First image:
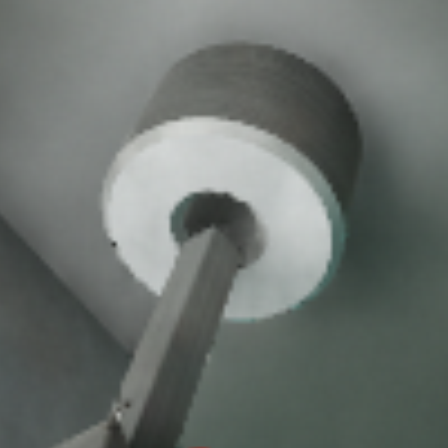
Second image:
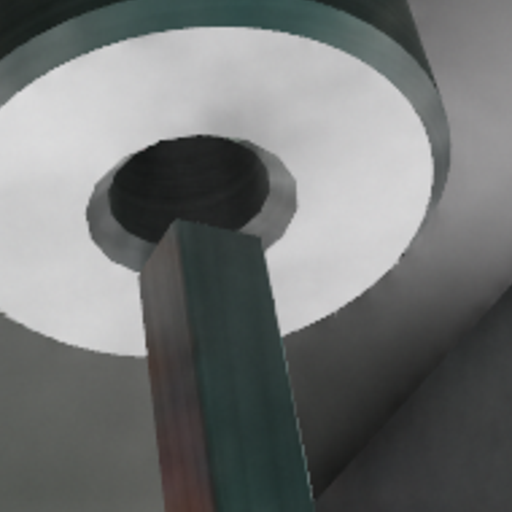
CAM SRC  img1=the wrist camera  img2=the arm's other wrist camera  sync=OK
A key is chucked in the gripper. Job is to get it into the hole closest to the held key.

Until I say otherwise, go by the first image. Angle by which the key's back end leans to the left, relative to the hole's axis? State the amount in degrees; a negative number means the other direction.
1
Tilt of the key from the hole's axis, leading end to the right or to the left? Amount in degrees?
Right, 1°
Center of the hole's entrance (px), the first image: [218, 231]
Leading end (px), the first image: [212, 249]
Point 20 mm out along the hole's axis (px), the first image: [190, 306]
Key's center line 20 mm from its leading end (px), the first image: [183, 326]
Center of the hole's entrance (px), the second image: [191, 210]
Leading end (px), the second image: [199, 253]
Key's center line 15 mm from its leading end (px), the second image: [223, 411]
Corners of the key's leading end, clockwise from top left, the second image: [173, 212], [265, 232], [222, 292], [134, 275]
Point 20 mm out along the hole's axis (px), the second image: [225, 411]
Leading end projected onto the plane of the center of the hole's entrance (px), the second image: [191, 208]
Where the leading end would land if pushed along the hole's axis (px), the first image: [219, 232]
